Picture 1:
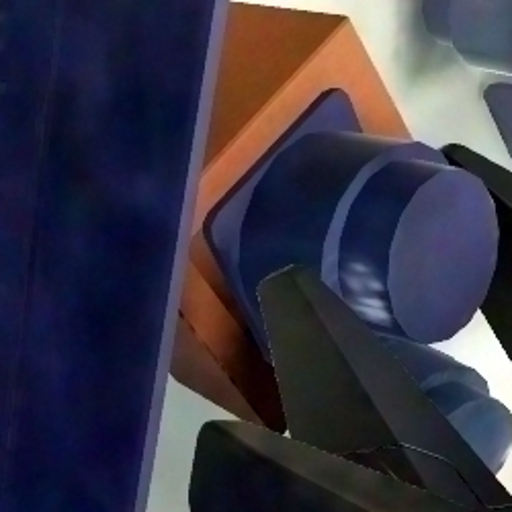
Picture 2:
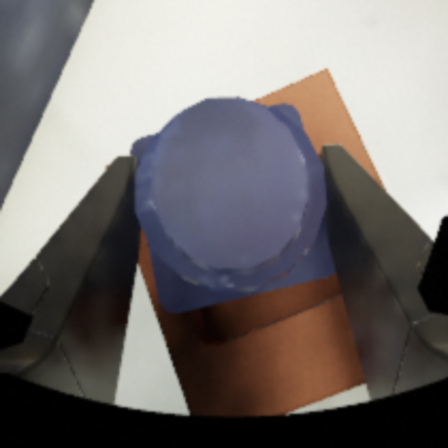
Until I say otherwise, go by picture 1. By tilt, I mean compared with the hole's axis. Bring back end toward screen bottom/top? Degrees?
Toward screen bottom, 7°
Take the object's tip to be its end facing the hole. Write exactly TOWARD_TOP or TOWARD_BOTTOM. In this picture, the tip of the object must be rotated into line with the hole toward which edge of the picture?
TOWARD_TOP
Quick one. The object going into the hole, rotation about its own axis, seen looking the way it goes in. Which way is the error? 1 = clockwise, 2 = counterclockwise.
1
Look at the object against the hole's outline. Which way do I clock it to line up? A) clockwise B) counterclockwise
B
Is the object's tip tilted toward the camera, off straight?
Yes.
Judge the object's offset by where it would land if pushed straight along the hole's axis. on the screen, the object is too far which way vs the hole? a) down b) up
b
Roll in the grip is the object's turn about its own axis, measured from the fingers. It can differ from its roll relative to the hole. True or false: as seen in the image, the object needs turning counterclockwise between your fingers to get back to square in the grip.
False
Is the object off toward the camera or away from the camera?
toward the camera
